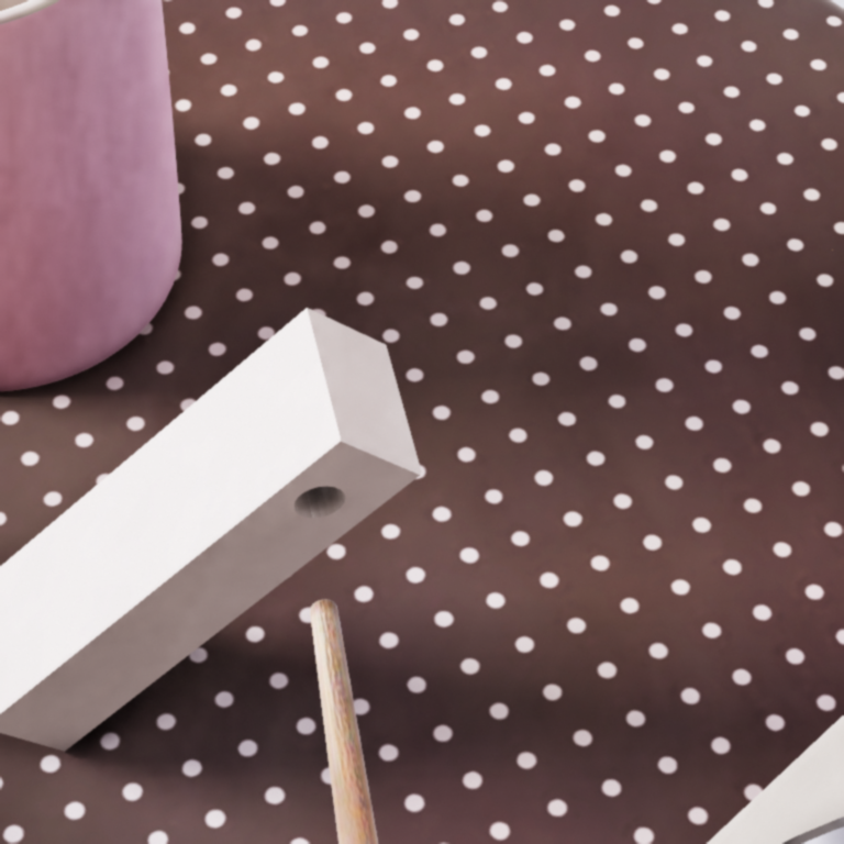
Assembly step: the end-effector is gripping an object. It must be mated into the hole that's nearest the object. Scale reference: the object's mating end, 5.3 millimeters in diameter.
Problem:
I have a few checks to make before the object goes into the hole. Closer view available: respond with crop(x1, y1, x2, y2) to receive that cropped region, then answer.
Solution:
crop(90, 440, 460, 810)
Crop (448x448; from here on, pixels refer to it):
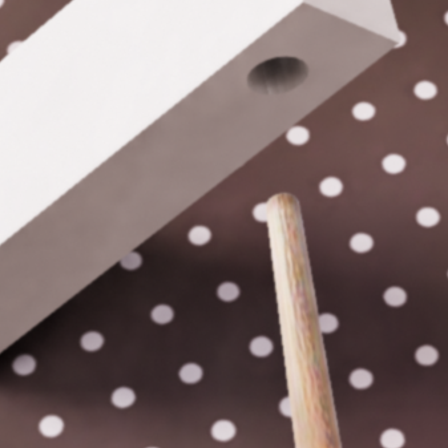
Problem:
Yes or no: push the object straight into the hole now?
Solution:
No. Swing the object's back end 4 degrees to the right and 8 degrees further from the camera, pivoting on its leading end. Move the object 3.8 mm to the right. Then push it straight in.
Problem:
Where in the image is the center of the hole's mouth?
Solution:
(277, 75)
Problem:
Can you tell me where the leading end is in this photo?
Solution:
(282, 202)
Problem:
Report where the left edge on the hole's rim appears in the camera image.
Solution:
(246, 83)
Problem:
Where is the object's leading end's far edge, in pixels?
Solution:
(284, 213)
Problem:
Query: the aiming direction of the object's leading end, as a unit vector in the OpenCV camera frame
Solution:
[-0.14, -0.71, 0.69]
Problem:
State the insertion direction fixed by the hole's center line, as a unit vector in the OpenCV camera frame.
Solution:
[-0.22, -0.78, 0.59]
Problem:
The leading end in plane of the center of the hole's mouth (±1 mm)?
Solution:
No
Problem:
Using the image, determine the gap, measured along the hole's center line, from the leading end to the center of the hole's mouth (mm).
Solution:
21.9
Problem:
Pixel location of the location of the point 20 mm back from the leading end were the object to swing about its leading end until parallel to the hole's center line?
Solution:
(310, 320)
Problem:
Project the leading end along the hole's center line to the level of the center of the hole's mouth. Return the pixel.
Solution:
(252, 80)
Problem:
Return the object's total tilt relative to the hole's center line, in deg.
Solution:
9
